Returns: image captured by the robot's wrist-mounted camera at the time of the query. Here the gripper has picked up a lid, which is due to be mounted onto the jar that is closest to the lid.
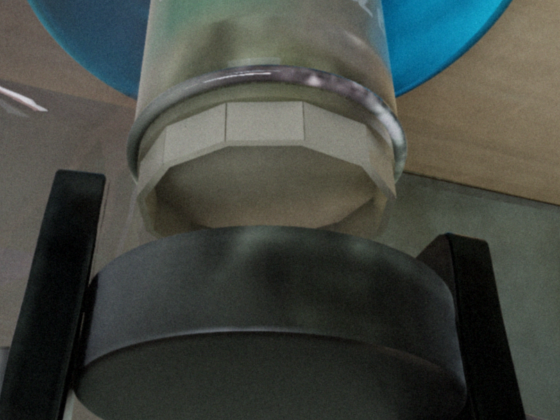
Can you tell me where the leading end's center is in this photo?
(264,319)
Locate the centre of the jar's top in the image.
(263,215)
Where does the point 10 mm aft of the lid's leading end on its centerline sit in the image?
(264,390)
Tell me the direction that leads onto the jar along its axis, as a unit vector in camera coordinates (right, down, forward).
[0.04, -0.85, 0.53]
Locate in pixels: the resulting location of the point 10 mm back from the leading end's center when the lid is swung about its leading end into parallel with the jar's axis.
(265,391)
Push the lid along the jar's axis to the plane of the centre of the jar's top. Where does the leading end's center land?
(264,183)
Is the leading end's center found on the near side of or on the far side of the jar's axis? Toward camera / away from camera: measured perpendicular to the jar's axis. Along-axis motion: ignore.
near side
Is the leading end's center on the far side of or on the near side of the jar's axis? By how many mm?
near side, 10.0 mm
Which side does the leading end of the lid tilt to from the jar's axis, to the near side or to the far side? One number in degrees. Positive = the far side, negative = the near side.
3
